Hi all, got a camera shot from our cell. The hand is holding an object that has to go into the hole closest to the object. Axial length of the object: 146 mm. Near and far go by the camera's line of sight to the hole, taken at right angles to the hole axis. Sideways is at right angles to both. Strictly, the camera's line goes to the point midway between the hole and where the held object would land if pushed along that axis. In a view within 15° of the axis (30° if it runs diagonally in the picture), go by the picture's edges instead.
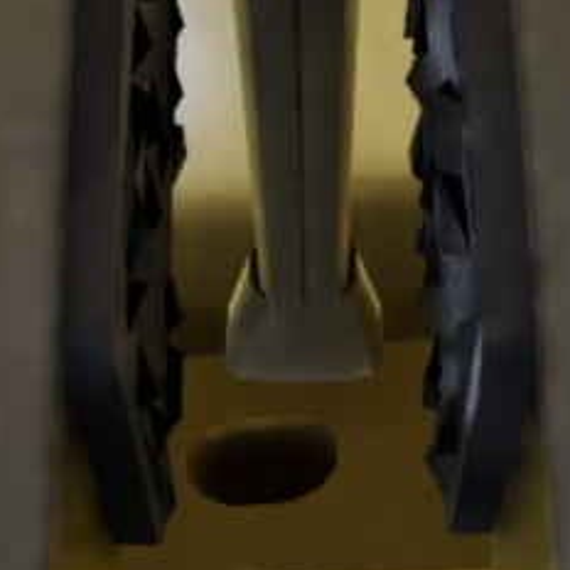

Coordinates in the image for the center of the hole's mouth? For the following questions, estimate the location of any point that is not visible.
(261, 460)
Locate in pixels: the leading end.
(305, 362)
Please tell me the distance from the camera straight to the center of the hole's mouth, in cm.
18.1 cm
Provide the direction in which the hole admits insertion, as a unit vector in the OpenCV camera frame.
[0.17, 0.42, 0.89]
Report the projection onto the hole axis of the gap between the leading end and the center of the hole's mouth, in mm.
25.9 mm
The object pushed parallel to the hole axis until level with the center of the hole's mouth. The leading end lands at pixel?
(344, 469)
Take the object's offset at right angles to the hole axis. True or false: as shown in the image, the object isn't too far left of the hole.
True
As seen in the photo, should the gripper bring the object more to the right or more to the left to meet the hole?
It should bring it more to the left.
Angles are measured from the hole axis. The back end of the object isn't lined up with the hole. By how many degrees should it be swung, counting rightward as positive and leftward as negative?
-11.5°
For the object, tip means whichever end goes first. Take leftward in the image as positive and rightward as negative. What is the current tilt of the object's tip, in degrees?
11.5°
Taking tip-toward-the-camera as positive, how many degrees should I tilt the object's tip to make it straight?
-8.8 degrees
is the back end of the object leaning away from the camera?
yes
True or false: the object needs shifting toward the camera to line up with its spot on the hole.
False
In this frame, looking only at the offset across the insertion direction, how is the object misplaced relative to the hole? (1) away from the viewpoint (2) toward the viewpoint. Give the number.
2
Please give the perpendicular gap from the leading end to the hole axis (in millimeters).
8.2 mm
